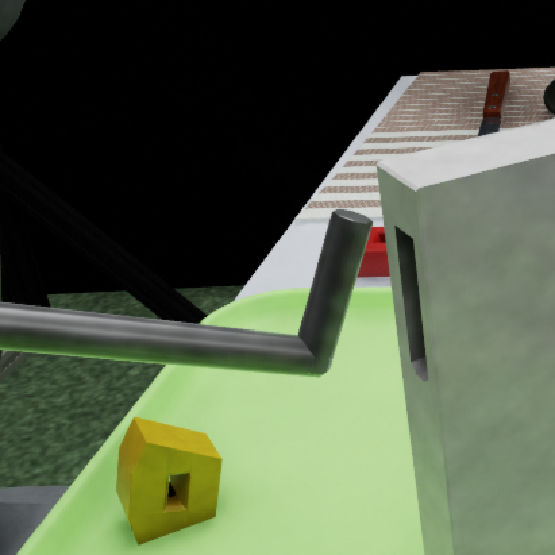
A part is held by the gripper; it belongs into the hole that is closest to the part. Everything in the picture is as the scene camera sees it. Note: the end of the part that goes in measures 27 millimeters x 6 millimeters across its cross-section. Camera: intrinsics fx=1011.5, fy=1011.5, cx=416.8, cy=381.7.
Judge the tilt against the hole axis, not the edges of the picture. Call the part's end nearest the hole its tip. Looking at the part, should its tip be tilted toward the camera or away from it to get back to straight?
toward
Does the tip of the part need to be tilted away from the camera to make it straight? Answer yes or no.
no
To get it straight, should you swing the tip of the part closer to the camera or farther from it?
closer
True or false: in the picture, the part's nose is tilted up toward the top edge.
False
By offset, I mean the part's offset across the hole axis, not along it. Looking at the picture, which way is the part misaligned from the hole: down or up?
Up
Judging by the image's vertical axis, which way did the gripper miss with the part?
Up
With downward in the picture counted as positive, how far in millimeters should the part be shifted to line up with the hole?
+4.5 mm
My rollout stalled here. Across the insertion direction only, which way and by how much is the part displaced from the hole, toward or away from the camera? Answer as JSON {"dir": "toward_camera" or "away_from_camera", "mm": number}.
{"dir": "toward_camera", "mm": 12.0}
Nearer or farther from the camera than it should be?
nearer
